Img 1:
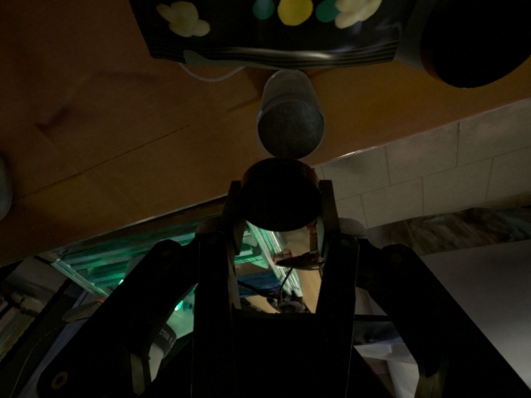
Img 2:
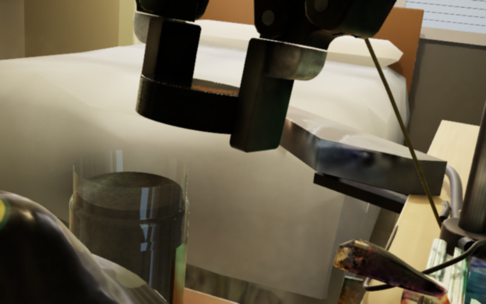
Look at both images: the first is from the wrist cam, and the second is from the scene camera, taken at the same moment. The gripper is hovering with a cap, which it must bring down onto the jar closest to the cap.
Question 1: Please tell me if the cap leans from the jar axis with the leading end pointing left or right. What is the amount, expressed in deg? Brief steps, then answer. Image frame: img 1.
Leading end at (279, 189)
10 mm back along its center line: (279, 202)
If it were straight, that would be at (279, 200)
The difference has a component of 0.2 px left
At about 1.89 px/mm, that's 0.2 / 1.89 = 0.1 mm
Its rear end leans asin(0.1 / 10) = 1° that way, so its leading end points right
Answer: right, 1 degree
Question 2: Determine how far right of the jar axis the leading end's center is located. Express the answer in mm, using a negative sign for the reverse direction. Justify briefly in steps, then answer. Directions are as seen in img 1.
Leading end at (279, 189), jar at (290, 132)
Gap along the axis ≈ 23.9 mm
Pushed straight on, it lands at (280, 168)
Its miss has a component of 11.7 px left
Scale that way ≈ 1.65 px/mm
Offset = 11.7 / 1.65 = 7.1 mm
Answer: -7.1
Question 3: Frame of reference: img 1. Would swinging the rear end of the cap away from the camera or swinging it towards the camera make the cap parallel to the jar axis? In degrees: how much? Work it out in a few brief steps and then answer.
If it were straight, the cap would be seen about 35° from end-on
It's seen about 42° from end-on
Its rear end leans 42 - 35 = 7° away from the camera, so its leading end points towards the camera
Answer: towards, 7 degrees
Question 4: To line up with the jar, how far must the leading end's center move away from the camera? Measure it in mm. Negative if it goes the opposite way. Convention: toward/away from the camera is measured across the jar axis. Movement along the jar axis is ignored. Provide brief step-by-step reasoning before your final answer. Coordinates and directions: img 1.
Img 1: leading end at (279, 189), jar at (290, 132)
Img 2: leading end at (196, 119), jar at (131, 189)
Let g be the gap along the axis, d the offset away from img 1's camera, and s the offset to the right in img 1
s ≈ -7.1 mm
In img 1 it looks 30.4 mm out along the axis: 0.37 g + 0.93 d + 0.06 s = 30.4
In img 2 it looks 25.9 mm out along the axis: 0.93 g + 0.24 d + 0.28 s = 25.9
Solving: g = 23.9 mm, d = 23.6 mm
Answer: -23.6
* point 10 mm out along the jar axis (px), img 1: (291, 139)
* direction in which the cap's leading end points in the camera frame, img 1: [0.05, -0.70, 0.71]
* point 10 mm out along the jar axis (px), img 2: (131, 162)
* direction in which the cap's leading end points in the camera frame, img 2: [-0.18, 0.96, 0.20]
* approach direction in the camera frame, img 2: [-0.09, 0.95, 0.30]
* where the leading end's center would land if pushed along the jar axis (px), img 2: (192, 180)
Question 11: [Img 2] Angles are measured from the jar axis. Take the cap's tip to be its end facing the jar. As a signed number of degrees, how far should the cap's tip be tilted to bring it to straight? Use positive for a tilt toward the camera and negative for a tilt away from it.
-5°
